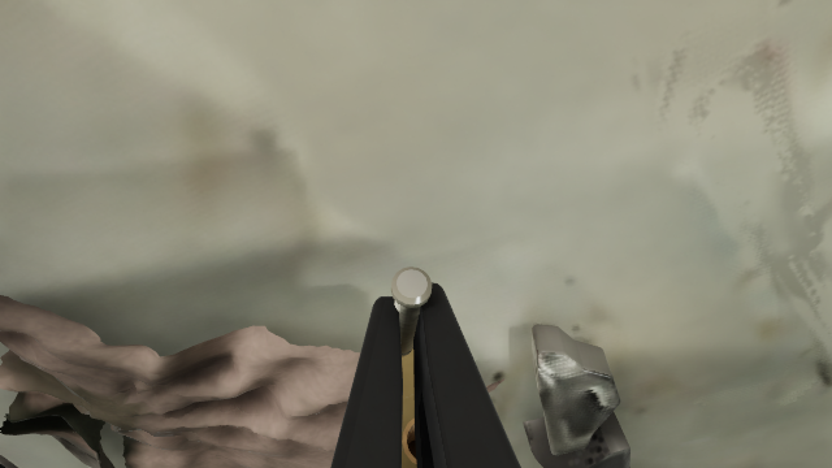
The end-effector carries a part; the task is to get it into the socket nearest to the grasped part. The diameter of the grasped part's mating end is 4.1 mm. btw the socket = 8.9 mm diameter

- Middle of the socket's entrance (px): (428, 440)
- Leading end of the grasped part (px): (401, 347)
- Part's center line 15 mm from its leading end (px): (406, 319)
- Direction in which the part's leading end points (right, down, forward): [-0.07, 0.47, 0.88]
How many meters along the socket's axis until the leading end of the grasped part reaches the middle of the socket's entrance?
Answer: Unclear when looking along the axis: probably 0.0220 to 0.0360 m. A side view would settle it.
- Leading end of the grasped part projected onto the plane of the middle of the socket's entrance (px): (395, 389)
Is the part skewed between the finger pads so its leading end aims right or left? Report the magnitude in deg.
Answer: 0°
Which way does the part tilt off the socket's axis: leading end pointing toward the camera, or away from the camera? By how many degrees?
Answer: Away, 5°
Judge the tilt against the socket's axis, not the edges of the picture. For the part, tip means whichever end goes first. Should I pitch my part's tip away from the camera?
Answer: No.
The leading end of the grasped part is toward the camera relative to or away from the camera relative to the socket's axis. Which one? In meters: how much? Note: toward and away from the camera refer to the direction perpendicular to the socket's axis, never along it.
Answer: Away, 0.0083 m
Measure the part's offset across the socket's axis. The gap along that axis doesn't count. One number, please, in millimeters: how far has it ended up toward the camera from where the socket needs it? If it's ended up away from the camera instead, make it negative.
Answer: -8.3 mm
